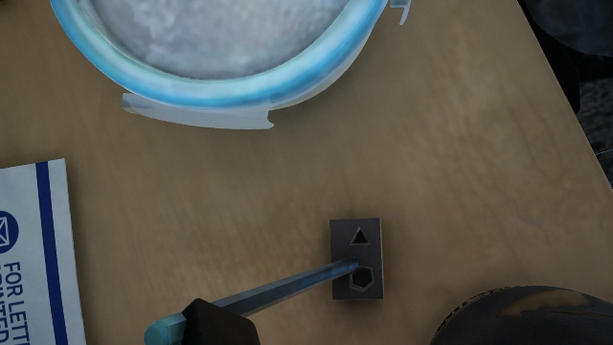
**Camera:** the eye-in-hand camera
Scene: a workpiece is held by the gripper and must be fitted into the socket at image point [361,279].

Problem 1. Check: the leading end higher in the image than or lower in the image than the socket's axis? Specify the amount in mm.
Higher, 7.3 mm

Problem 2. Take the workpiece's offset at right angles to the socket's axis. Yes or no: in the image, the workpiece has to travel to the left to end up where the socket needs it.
No

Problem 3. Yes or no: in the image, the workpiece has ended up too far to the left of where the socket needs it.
Yes

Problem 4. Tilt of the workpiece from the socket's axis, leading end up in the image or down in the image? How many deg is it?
Up, 2°

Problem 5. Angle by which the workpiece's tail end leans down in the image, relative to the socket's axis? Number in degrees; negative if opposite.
2

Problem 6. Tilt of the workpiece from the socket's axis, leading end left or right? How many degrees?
Right, 13°
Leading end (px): x=352, y=263
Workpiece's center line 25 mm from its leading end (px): x=336, y=270
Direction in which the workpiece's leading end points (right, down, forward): [0.37, 0.04, 0.93]
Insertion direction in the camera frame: [0.14, 0.08, 0.99]
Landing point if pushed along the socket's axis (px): x=352, y=263
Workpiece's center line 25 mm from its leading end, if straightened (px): x=348, y=268
